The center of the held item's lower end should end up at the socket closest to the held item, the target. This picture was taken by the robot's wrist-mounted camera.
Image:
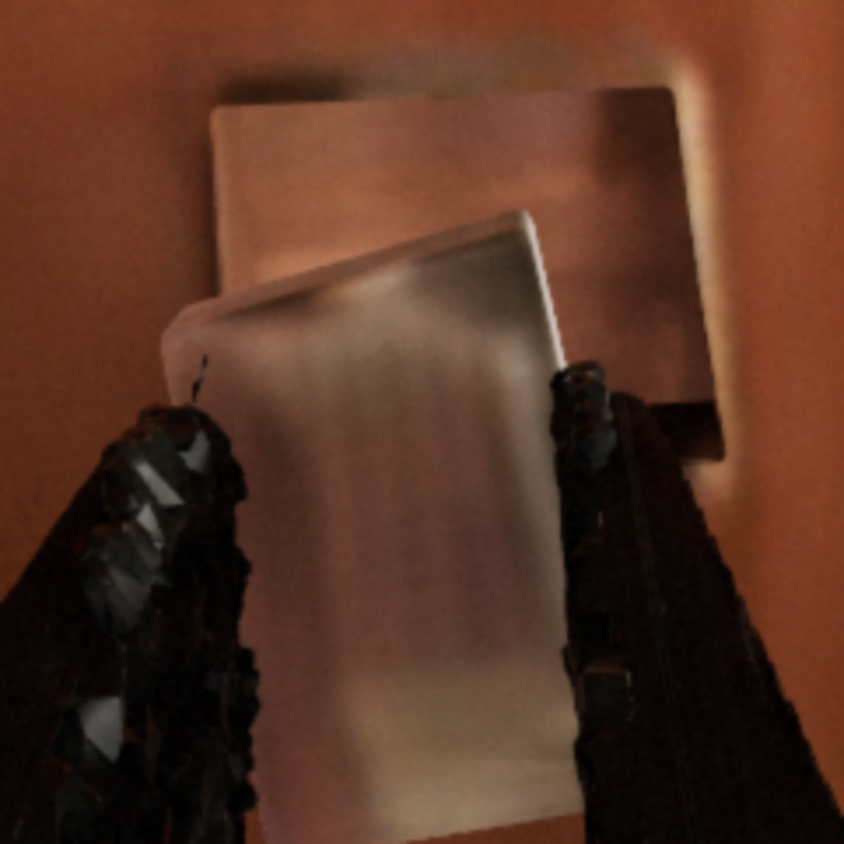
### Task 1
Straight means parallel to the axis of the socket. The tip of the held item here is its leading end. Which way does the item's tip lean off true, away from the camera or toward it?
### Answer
Away
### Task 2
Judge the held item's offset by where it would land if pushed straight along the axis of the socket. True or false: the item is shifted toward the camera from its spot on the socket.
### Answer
False
